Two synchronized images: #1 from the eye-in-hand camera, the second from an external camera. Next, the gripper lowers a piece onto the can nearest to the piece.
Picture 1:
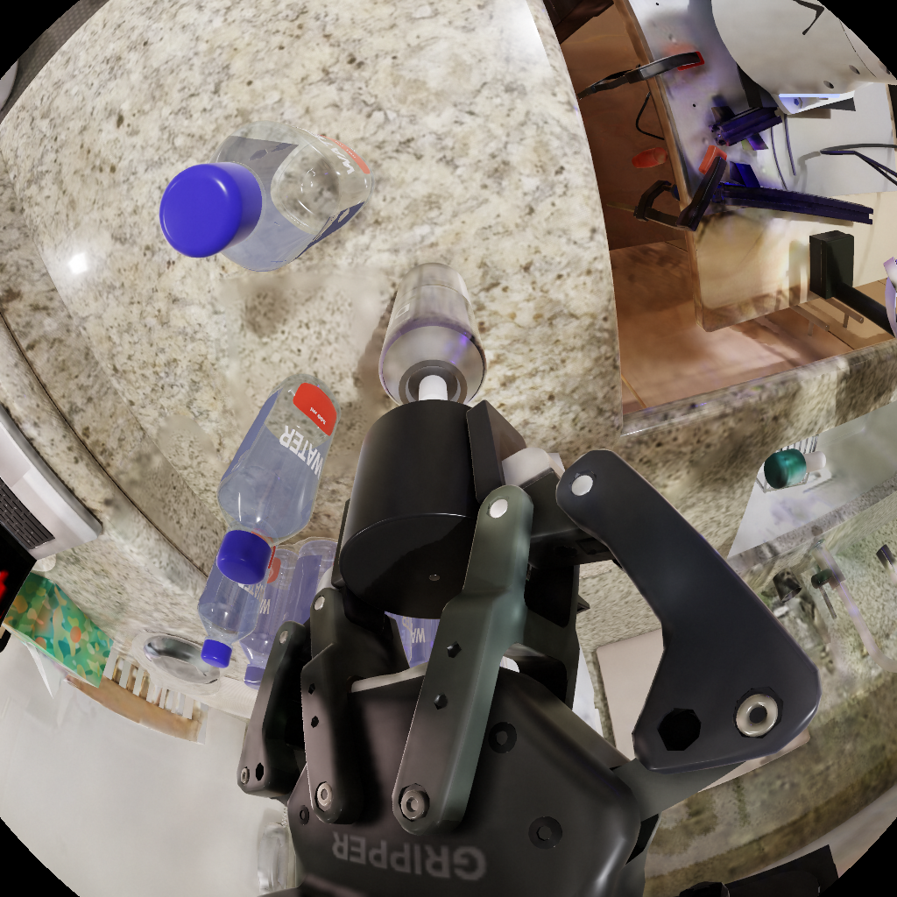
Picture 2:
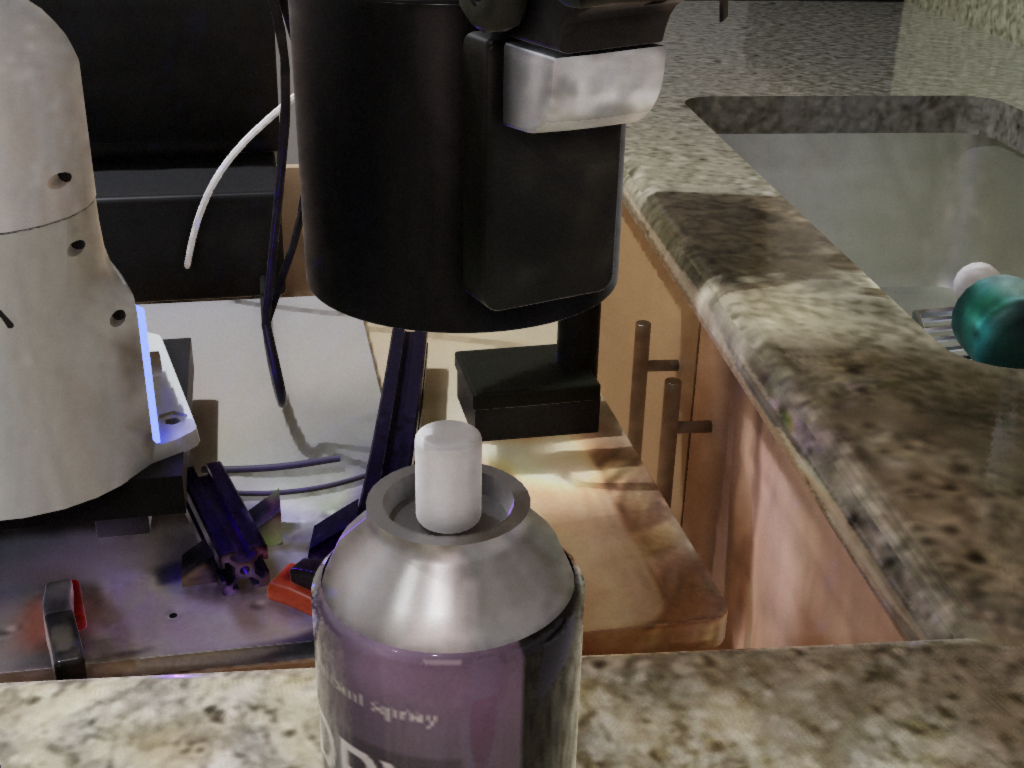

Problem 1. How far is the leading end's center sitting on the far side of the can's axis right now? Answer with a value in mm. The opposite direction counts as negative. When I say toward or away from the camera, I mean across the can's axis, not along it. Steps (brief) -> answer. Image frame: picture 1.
Picture 1: leading end at (434, 461), can at (433, 408)
Picture 2: leading end at (462, 272), can at (448, 432)
Let g be the gap along the axis, d the offset away from picture 1's camera, and s the offset to the right in picture 1
s ≈ 0.2 mm
In picture 1 it looks 18.7 mm out along the axis: 0.55 g + 0.84 d = 18.7
In picture 2 it looks 26.6 mm out along the axis: 0.88 g - 0.12 d + 0.45 s = 26.6
Solving: g = 30.4 mm, d = 2.3 mm
Answer: 2.3

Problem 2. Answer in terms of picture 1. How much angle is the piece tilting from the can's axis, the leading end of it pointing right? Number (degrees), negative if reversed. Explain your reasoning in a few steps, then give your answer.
Leading end at (434, 461)
30 mm back along its center line: (434, 528)
If it were straight, that would be at (435, 528)
The difference has a component of 1.0 px left
At about 3.4 px/mm, that's 1.0 / 3.4 = 0.3 mm
Its tail end leans asin(0.3 / 30) = 1° that way, so its leading end points right
Answer: 1
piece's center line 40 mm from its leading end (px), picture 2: (462, 24)
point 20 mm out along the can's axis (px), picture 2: (447, 328)
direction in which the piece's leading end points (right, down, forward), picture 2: [-0.02, 0.90, 0.44]
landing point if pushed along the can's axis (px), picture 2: (462, 433)
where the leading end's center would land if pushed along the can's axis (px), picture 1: (433, 413)
